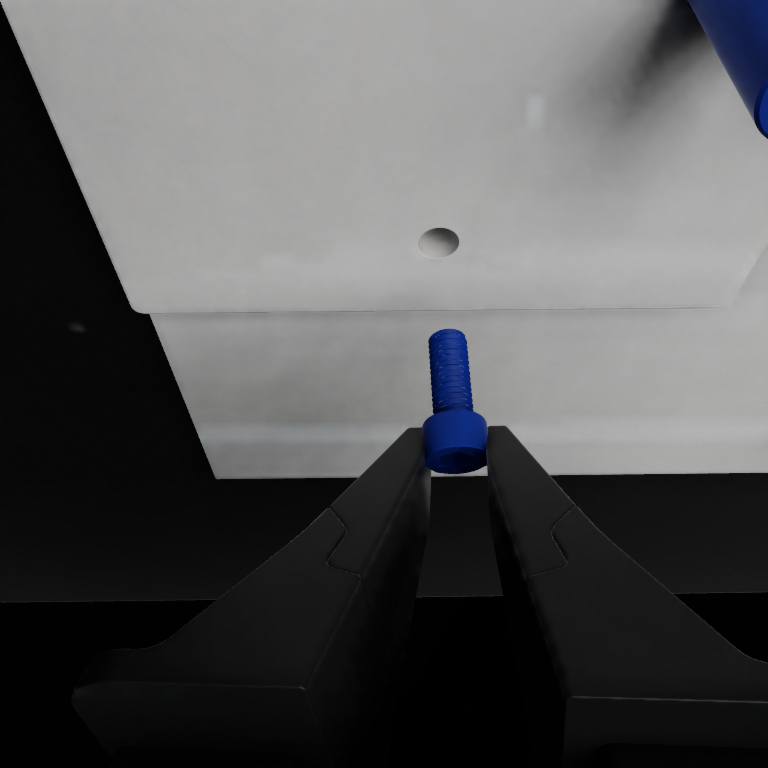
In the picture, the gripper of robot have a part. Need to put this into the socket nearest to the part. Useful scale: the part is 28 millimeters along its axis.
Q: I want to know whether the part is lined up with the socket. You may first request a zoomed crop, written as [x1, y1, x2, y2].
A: [220, 180, 530, 490]
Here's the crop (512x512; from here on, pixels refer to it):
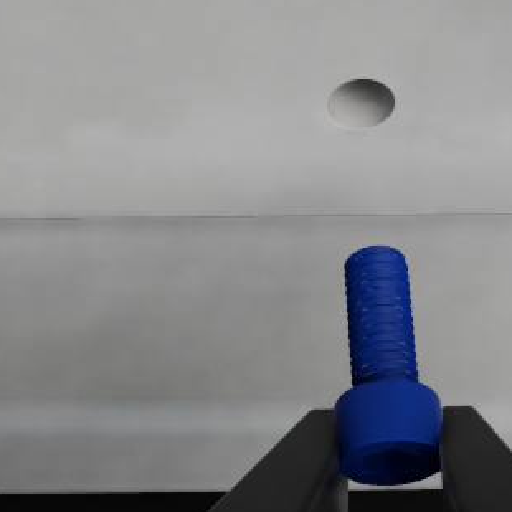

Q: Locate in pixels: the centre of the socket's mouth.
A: (360, 105)

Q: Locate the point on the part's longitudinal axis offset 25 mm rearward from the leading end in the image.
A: (389, 439)

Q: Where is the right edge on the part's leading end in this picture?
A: (407, 261)

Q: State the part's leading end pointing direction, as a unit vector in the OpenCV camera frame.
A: [-0.02, -0.85, 0.52]

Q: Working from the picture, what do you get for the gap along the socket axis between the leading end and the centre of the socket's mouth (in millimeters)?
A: 24 mm

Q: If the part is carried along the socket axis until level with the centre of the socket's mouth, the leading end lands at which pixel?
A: (364, 133)

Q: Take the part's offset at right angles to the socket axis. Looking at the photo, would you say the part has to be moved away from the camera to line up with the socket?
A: No

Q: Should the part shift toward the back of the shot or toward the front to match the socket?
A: Toward the front

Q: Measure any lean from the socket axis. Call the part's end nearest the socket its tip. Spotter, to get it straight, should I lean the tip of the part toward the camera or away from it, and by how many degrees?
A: Away from the camera, 4°

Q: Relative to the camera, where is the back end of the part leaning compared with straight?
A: Away from the camera
